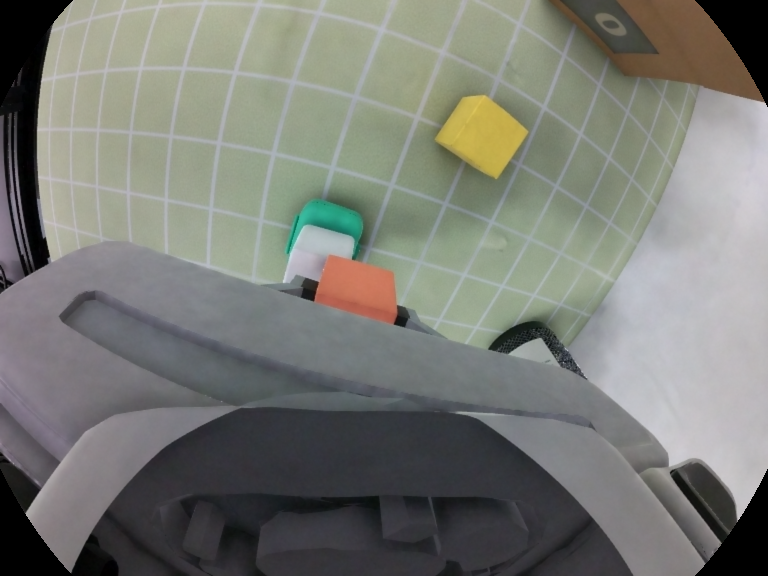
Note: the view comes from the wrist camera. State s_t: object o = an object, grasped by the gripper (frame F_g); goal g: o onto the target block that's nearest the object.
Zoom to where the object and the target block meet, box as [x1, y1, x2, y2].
[220, 180, 500, 460]
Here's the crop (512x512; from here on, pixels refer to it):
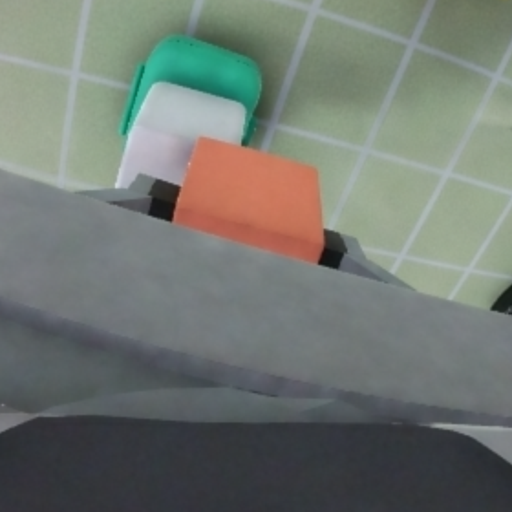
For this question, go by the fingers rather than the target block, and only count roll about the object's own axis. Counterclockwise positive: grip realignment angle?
-4°
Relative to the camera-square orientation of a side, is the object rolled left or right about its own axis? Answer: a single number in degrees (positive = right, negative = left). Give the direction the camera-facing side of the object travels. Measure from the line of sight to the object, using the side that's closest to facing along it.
5
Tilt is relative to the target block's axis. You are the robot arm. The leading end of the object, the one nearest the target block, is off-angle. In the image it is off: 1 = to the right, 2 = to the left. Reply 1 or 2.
1
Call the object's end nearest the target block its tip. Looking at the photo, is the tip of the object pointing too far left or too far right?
It's pointing too far right.
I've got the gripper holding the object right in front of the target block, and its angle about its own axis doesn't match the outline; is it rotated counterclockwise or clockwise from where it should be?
It's rotated 4° counterclockwise from where it should be.
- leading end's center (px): (244, 201)
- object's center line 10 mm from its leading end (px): (241, 221)
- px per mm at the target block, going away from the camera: 2.9
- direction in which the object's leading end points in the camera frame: [0.01, -0.55, 0.84]
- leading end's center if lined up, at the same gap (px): (170, 192)
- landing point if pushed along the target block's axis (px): (244, 193)
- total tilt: 6°
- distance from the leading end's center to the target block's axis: 22 mm
